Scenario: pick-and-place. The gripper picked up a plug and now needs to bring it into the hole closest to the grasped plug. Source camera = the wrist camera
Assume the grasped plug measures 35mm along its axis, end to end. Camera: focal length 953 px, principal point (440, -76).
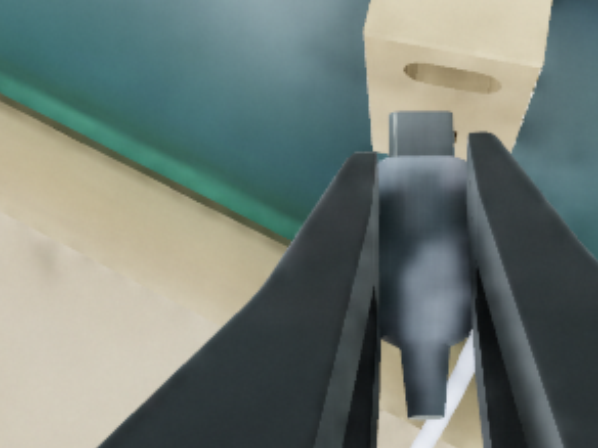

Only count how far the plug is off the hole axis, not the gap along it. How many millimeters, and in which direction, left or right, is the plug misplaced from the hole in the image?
3.1 mm, left

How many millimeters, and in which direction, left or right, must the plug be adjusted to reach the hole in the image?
3.1 mm, right

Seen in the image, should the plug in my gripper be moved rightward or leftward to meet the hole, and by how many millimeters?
Rightward, 3.1 mm

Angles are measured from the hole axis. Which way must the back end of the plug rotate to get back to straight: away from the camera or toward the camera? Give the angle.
Away from the camera, 5°

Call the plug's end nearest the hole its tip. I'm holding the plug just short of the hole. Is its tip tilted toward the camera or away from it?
Away from the camera.

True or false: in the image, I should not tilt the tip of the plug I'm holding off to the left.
True

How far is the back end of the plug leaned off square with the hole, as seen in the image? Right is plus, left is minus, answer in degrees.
11°

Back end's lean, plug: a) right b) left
a
